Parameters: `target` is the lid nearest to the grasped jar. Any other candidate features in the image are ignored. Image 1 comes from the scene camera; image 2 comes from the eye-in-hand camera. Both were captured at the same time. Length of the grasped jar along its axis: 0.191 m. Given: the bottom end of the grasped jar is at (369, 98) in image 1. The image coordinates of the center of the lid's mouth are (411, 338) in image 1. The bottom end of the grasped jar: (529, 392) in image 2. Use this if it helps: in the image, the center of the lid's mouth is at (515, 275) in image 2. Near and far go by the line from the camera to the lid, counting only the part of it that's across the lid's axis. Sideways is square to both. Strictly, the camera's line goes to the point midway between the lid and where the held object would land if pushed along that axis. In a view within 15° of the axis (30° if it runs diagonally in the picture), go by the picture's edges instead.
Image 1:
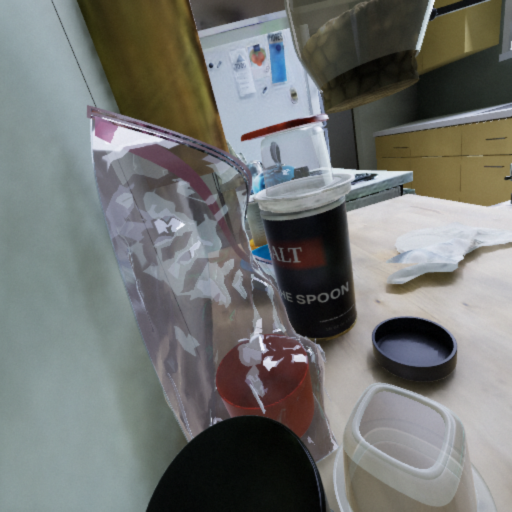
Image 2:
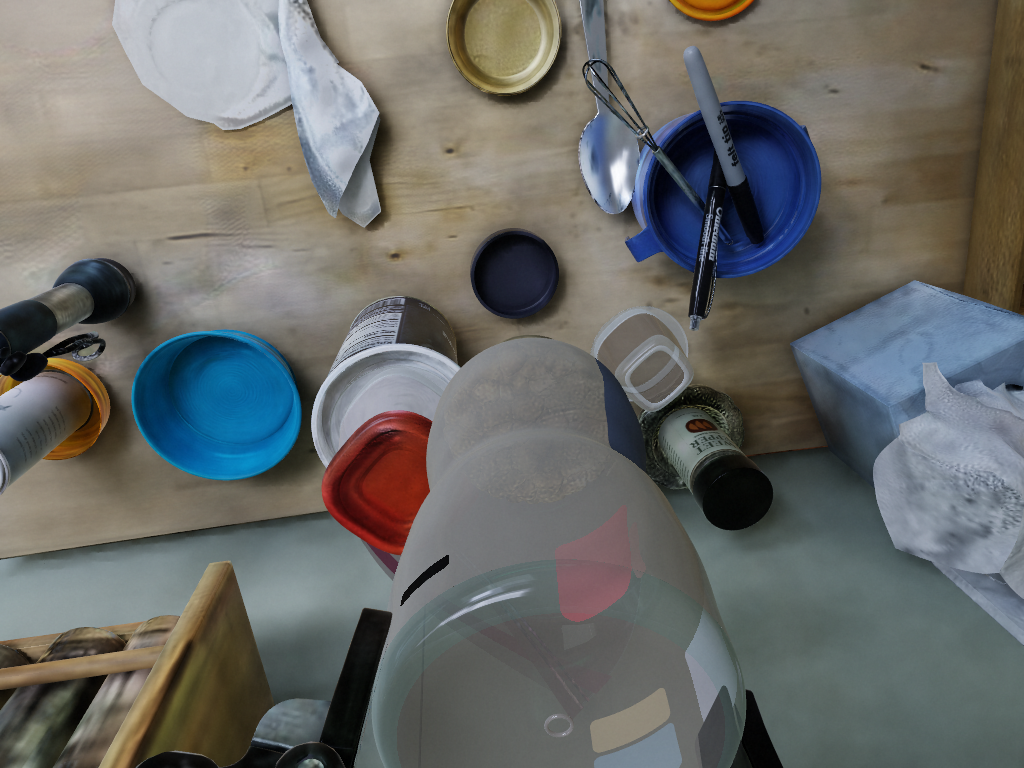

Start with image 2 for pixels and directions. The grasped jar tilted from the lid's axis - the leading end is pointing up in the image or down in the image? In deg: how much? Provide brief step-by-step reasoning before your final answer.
Leading end at (529, 392)
50 mm back along its center line: (533, 441)
If it were straight, that would be at (544, 438)
The difference has a component of 2.8 px down in the image
At about 2.27 px/mm, that's 2.8 / 2.27 = 1.2 mm
Its rear end leans asin(1.2 / 50) = 1° that way, so its leading end points up in the image
=> Up, 1 deg
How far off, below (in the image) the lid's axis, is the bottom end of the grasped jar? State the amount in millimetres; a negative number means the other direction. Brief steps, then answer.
Leading end at (529, 392), lid at (515, 275)
Gap along the axis ≈ 194.8 mm
Pushed straight in, it lands at (497, 294)
Its miss has a component of 18.5 px down in the image
Scale that way ≈ 1.35 px/mm
Offset = 18.5 / 1.35 = 13.7 mm
=> 13.7
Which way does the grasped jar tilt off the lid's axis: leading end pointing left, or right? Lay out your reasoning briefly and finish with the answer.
Leading end at (529, 392)
50 mm back along its center line: (533, 441)
If it were straight, that would be at (544, 438)
The difference has a component of 11.0 px left
At about 2.49 px/mm, that's 11.0 / 2.49 = 4.4 mm
Its rear end leans asin(4.4 / 50) = 5° that way, so its leading end points right
=> Right
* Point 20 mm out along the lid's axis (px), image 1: (410, 320)
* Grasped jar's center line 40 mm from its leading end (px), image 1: (358, 28)
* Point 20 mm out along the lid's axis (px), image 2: (518, 281)
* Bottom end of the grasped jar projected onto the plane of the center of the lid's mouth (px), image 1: (388, 333)
